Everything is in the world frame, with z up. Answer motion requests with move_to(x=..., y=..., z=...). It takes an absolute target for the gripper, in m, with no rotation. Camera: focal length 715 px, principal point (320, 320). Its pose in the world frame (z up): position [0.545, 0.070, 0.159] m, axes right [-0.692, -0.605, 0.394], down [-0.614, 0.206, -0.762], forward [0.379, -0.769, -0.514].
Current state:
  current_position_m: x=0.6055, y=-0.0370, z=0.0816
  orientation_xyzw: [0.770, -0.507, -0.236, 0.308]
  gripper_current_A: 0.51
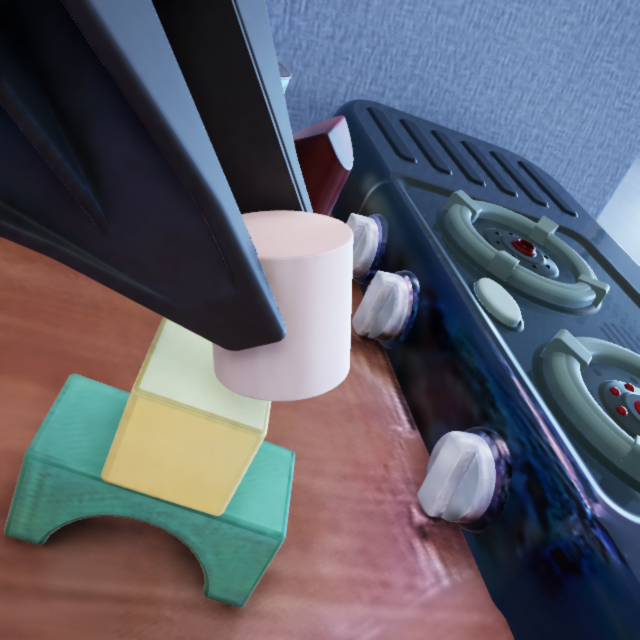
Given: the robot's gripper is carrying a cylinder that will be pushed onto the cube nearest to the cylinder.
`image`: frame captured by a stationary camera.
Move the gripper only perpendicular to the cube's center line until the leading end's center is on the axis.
move_to(x=0.6187, y=-0.0329, z=0.0816)
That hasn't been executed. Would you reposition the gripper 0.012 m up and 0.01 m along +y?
move_to(x=0.6055, y=-0.0270, z=0.0936)
